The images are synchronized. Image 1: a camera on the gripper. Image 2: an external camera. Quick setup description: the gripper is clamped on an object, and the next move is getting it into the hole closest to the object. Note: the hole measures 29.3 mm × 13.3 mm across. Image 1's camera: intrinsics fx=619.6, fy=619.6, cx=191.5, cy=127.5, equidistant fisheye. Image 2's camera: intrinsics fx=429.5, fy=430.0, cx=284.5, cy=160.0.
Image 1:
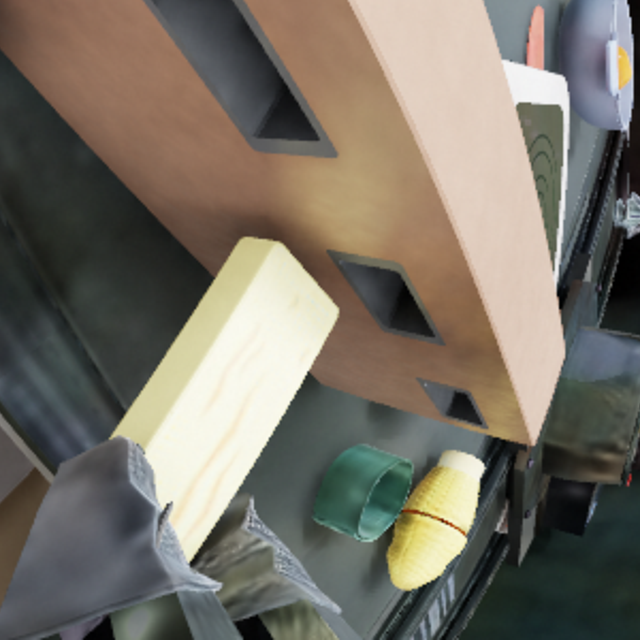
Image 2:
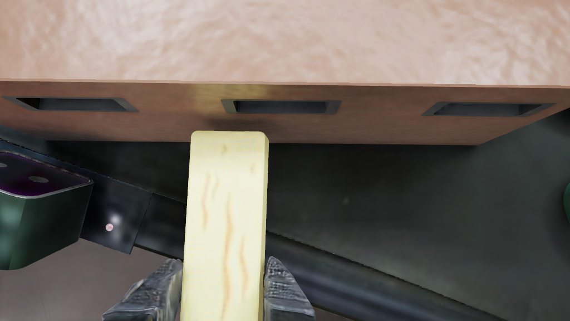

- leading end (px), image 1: (294, 273)
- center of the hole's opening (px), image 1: (390, 302)
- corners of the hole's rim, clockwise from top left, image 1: (337, 259), (398, 271), (436, 338), (384, 326)
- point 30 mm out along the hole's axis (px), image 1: (326, 435)
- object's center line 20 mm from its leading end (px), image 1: (242, 362)
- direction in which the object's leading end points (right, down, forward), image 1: [0.53, -0.73, 0.43]
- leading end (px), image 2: (231, 133)
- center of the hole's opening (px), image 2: (281, 107)
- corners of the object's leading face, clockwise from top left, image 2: (191, 130), (265, 130), (269, 136), (199, 135)
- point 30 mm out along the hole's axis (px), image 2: (280, 202)
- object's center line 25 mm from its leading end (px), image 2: (227, 206)
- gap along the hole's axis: 6 mm
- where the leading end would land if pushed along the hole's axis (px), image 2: (231, 116)
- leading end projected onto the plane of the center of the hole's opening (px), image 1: (307, 248)
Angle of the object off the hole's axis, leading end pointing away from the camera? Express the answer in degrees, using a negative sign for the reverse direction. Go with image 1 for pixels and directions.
0
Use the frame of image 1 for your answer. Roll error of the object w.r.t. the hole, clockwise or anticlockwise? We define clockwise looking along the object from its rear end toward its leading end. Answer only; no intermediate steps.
anticlockwise
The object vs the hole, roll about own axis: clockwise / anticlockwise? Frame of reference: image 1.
anticlockwise
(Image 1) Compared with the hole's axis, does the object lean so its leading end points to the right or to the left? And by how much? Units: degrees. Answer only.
2° right
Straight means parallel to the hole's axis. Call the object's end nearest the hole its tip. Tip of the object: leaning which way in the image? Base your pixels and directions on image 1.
Right
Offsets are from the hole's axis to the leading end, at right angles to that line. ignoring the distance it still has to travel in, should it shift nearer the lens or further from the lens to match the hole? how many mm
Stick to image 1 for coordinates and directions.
further from the lens, 8 mm
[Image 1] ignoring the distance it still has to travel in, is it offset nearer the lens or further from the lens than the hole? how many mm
nearer the lens, 8 mm
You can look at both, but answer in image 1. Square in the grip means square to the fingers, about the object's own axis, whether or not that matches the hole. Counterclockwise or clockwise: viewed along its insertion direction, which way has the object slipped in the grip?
It has slipped counterclockwise in the grip.
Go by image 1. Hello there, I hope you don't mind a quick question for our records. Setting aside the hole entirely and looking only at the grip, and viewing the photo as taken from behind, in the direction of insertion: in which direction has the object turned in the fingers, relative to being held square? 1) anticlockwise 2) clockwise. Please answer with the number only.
1
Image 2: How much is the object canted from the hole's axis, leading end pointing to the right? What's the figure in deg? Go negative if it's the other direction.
1
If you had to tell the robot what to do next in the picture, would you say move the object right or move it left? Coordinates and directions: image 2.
I'd say move it right.
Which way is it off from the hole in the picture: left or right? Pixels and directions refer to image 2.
Left
